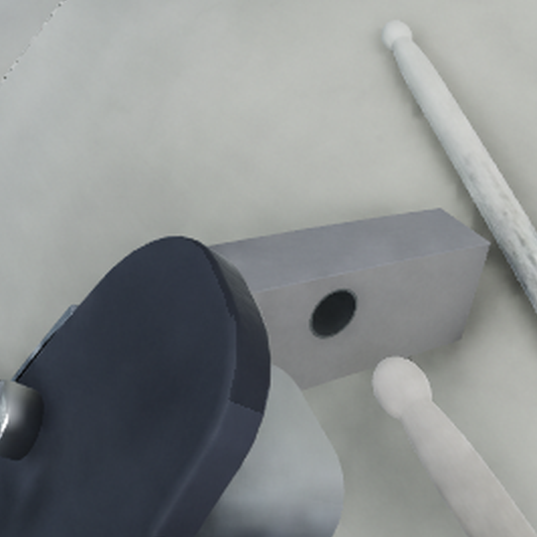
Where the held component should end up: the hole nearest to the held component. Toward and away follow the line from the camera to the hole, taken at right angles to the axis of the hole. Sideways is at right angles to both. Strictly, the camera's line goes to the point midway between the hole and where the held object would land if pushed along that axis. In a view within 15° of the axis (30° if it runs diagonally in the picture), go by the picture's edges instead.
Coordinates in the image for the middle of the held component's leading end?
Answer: (384,362)
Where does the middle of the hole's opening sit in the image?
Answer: (334,313)
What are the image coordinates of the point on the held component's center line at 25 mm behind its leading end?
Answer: (431,432)
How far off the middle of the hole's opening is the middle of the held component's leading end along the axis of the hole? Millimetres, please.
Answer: 24.8 mm
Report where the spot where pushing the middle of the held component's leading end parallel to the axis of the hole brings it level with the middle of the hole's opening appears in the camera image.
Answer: (334,315)
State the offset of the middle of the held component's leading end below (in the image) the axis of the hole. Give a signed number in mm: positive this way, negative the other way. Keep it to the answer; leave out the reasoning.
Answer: 0.2
